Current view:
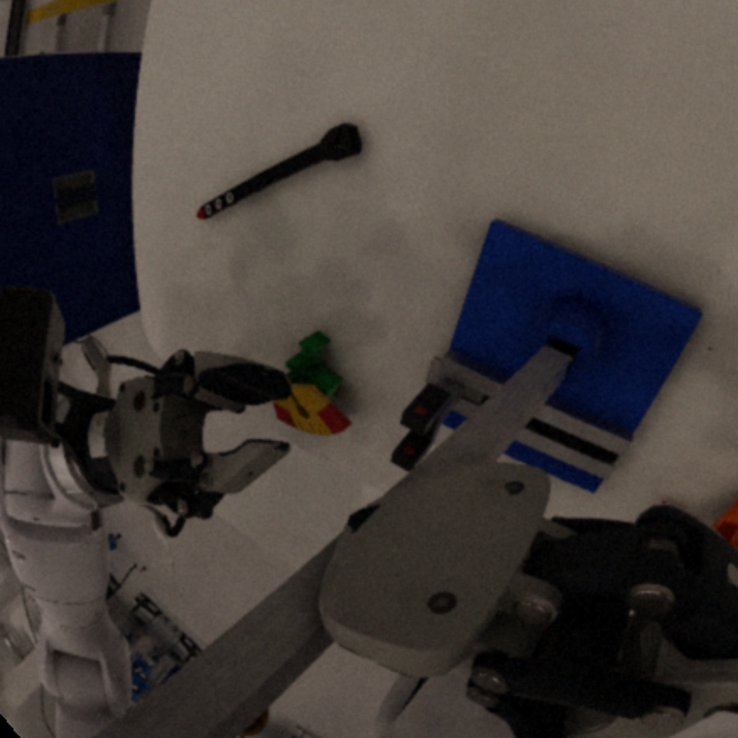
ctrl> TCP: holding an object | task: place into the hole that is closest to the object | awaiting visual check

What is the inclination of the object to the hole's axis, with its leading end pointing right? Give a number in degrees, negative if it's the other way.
9
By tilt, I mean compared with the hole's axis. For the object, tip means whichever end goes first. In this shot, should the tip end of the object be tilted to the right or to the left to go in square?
It should be tilted to the left.
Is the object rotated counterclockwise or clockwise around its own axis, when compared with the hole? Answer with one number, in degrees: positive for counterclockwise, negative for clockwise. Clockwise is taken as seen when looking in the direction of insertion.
5
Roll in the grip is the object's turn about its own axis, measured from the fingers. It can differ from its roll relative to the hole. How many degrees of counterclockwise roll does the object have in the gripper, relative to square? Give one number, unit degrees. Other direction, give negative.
-1
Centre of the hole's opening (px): (558, 354)
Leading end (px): (554, 362)
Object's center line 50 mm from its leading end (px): (510, 410)
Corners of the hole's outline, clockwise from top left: (550, 335), (578, 348), (566, 372), (539, 360)
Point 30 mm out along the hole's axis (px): (545, 383)
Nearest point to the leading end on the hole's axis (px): (555, 363)
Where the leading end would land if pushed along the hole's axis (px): (558, 354)
